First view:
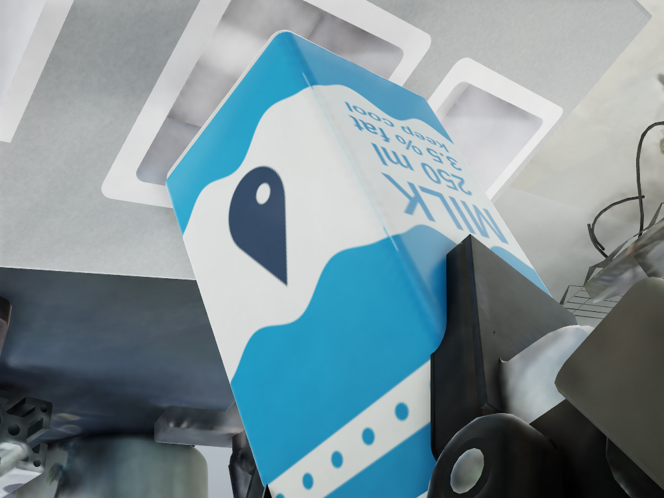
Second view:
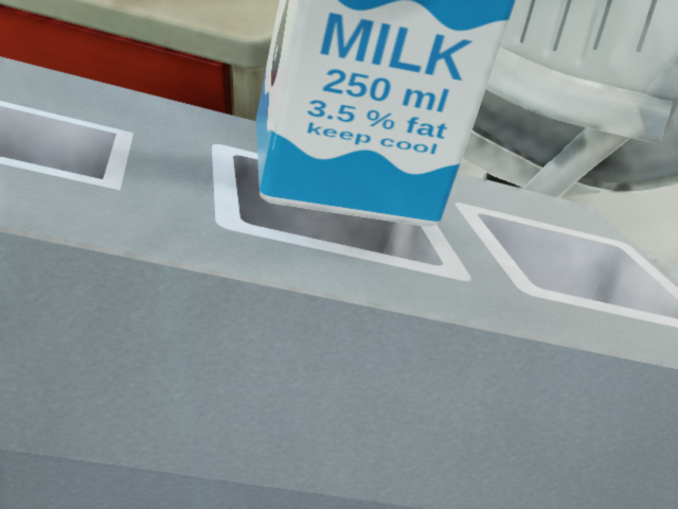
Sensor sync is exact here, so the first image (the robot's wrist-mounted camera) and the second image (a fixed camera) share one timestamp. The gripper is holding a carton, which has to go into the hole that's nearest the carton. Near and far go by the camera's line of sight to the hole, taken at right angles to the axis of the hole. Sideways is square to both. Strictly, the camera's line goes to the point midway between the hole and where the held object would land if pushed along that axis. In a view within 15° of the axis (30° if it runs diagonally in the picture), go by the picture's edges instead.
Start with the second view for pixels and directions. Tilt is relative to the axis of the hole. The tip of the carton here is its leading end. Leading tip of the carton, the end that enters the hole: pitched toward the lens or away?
Away

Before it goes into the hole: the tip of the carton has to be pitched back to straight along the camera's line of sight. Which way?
Toward the lens

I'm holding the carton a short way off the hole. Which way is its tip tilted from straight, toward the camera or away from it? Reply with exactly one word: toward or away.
away

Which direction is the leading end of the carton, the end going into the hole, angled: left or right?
right
